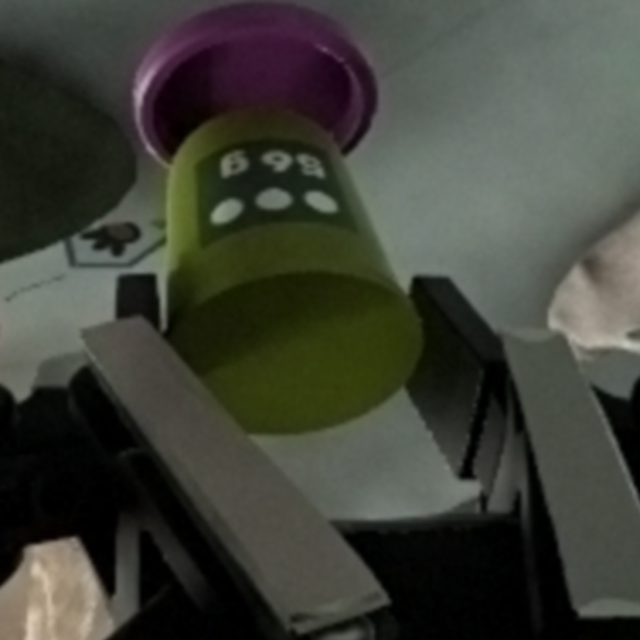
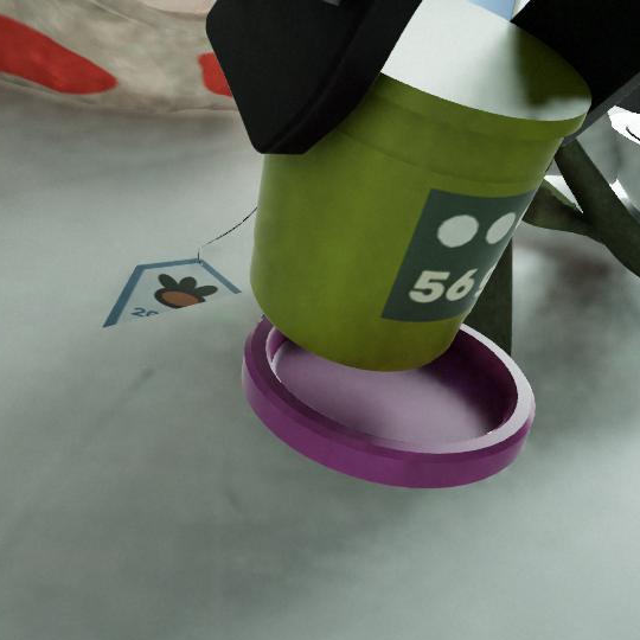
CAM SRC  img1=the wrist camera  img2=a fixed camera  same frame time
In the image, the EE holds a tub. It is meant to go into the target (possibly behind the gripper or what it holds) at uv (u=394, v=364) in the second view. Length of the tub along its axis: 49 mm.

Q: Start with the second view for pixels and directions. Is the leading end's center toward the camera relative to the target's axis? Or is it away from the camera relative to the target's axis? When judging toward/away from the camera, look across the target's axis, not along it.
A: away
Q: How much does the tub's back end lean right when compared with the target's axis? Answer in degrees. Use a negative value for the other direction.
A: 6.4
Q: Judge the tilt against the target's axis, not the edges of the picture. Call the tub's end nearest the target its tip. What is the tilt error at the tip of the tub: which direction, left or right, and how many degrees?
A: Left, 6.4°
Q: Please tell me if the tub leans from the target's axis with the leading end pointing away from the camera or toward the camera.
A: away
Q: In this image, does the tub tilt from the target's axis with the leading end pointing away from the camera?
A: yes
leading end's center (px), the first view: x=255, y=174
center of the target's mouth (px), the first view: x=258, y=115
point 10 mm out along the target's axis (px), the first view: x=262, y=152
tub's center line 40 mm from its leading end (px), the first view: x=276, y=322
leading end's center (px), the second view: x=353, y=303
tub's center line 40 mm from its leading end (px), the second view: x=430, y=95
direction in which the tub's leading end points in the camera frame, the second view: [-0.34, 0.76, 0.56]
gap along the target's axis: 5 mm
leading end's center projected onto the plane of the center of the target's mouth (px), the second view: x=347, y=327
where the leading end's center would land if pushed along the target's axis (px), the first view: x=254, y=156
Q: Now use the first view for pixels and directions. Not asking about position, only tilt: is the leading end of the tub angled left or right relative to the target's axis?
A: left
